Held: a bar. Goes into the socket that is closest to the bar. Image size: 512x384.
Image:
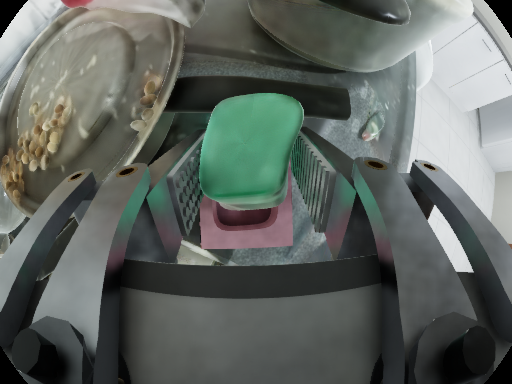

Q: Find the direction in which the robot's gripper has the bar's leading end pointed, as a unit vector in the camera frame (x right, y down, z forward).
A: [-0.01, 0.11, 0.99]
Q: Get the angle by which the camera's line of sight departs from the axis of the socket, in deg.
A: 3
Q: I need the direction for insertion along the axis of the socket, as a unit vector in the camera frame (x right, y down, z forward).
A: [-0.10, 0.04, 0.99]
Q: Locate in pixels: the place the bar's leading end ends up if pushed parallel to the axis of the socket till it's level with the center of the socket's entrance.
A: [249, 172]
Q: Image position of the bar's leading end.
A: [252, 168]
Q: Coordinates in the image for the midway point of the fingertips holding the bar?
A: [252, 149]
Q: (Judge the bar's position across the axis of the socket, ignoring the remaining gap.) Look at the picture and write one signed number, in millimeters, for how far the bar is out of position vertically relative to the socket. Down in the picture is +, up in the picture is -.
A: -12.5 mm
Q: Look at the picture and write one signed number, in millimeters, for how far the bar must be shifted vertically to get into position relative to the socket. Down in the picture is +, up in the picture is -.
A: +12.5 mm
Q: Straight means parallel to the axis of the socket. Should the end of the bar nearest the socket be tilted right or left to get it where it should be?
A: left
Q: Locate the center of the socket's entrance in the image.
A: [245, 191]
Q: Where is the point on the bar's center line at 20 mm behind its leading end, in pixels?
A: [251, 158]
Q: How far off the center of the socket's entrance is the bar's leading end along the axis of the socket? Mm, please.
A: Unclear from nearly end-on: roughly 13 to 28 mm. A side view would help.
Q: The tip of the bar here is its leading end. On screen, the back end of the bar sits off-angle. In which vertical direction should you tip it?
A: Down
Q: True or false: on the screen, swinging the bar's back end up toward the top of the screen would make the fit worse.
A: True
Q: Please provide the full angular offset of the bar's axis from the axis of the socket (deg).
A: 7
